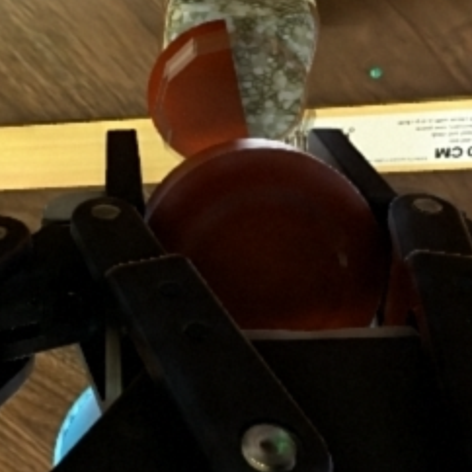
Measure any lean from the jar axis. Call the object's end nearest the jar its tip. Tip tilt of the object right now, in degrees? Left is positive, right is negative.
+10°
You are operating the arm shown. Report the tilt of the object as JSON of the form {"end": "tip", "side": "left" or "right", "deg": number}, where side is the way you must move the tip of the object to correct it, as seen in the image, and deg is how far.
{"end": "tip", "side": "right", "deg": 10}
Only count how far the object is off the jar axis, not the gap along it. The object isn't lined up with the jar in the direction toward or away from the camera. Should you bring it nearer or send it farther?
Nearer
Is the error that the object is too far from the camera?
Yes
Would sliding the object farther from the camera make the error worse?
Yes
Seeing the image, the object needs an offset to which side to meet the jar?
The left
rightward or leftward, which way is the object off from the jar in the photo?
rightward
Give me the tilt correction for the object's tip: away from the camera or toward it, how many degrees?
Toward the camera, 21°
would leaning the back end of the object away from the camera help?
yes
